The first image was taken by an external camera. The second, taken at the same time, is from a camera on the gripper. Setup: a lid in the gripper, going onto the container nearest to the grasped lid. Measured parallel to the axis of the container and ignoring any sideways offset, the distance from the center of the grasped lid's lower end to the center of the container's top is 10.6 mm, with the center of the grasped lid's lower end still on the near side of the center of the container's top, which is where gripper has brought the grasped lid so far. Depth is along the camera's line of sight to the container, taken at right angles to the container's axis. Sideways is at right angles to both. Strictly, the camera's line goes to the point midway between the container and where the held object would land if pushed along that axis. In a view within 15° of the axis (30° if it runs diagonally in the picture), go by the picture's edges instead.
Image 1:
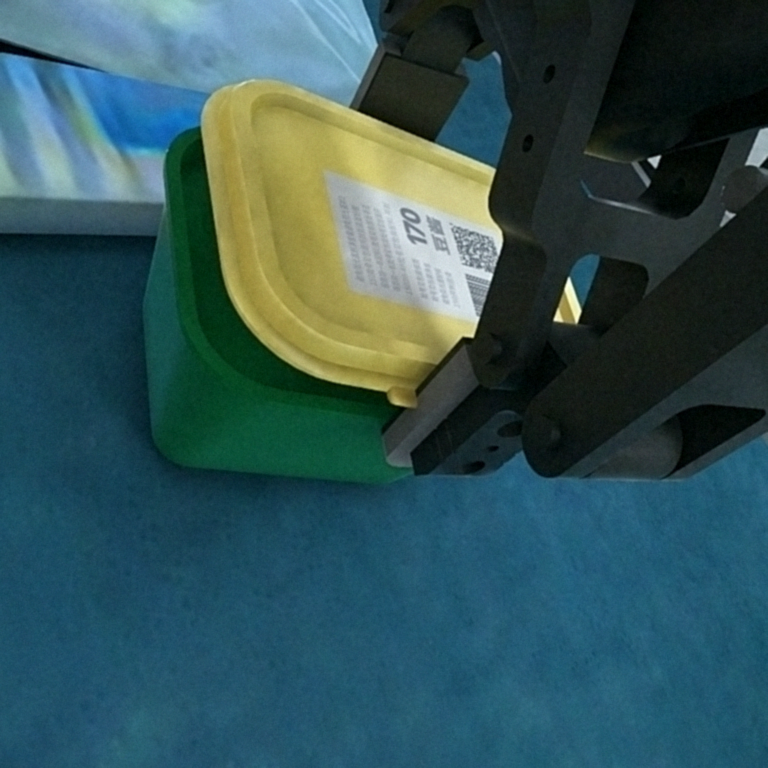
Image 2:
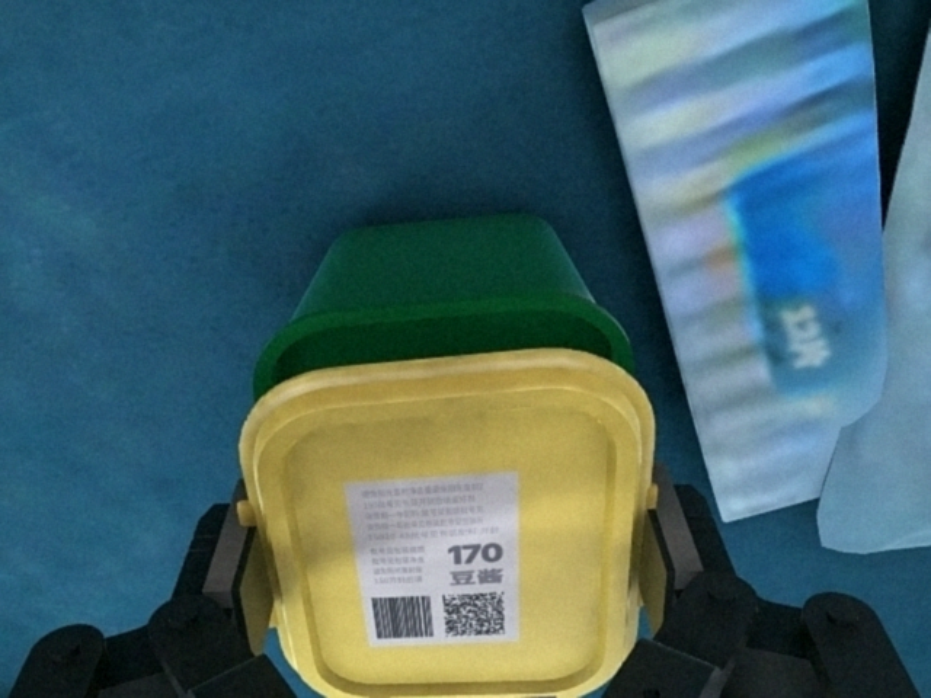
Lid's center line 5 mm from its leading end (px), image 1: (427, 242)
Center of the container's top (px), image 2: (448, 492)
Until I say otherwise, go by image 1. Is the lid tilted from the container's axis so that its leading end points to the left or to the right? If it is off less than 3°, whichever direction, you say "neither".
neither
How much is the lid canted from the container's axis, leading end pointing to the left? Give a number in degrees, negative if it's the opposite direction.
0
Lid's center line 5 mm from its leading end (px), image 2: (451, 565)
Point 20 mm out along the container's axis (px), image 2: (449, 566)
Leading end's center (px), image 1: (414, 257)
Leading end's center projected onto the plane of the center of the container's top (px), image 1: (389, 285)
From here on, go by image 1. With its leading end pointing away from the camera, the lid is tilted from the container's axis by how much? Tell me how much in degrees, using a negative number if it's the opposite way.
-1
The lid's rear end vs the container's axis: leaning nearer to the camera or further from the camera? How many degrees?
Further, 1°
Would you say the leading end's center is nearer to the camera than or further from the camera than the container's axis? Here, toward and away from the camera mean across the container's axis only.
Further
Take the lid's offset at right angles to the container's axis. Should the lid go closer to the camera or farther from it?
Closer
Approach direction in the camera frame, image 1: [-0.53, 0.49, 0.69]
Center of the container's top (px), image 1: (373, 281)
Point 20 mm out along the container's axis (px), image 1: (422, 225)
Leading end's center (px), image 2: (451, 546)
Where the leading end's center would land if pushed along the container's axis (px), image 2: (450, 508)
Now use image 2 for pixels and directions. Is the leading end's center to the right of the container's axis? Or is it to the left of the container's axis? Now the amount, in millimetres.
Right, 0.4 mm
